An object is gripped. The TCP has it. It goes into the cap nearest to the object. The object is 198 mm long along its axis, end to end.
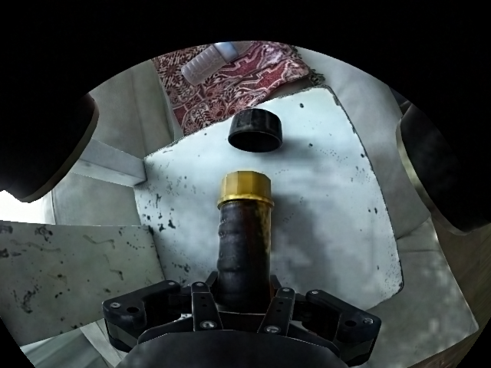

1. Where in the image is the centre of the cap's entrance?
x=254, y=142

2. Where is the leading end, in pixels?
x=246, y=182

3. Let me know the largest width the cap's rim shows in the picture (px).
49 px

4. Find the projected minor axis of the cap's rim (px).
20 px

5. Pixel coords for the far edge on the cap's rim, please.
x=253, y=151

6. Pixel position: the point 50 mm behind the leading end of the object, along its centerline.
x=245, y=235

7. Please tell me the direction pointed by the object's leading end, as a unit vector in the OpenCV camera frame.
[0.02, -0.90, 0.43]

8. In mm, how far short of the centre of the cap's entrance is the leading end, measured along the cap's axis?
37.2 mm

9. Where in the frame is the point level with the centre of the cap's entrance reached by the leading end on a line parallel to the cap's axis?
x=249, y=145

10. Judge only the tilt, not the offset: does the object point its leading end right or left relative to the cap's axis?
Left

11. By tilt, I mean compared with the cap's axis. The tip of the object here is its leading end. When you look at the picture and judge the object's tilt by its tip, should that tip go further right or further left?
The tip should go further right.

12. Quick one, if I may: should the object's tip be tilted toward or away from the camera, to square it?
Toward

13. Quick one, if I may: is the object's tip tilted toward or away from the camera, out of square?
Away

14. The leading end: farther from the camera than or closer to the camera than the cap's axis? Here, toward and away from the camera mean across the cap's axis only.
Farther

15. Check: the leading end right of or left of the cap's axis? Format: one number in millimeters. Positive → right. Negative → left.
-4.8

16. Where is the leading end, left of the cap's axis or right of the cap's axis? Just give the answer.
Left
